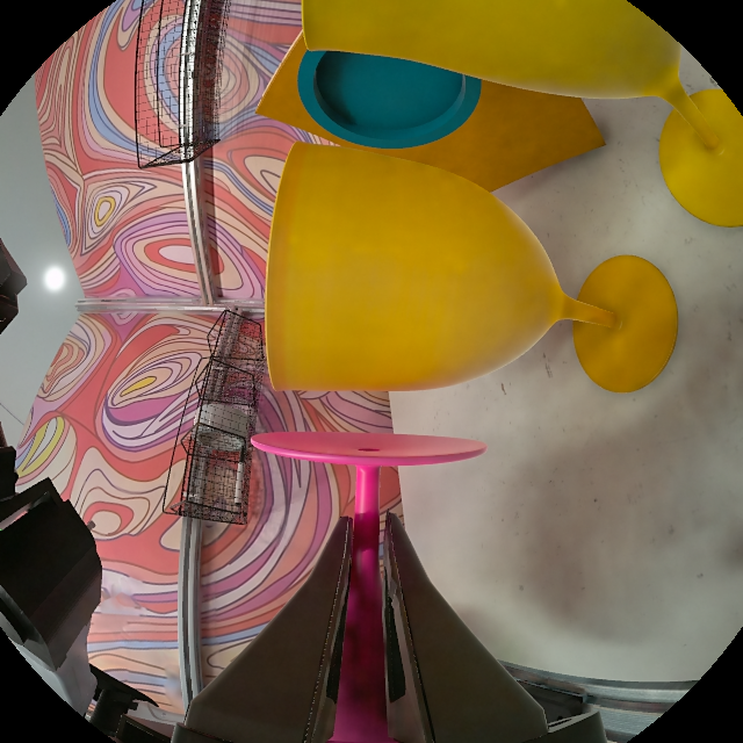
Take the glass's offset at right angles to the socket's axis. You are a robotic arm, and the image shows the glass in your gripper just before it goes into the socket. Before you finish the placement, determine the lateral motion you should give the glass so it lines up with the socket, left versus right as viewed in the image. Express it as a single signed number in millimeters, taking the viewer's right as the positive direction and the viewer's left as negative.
+4 mm
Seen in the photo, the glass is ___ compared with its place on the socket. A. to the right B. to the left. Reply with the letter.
B
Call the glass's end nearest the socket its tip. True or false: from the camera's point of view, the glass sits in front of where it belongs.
False
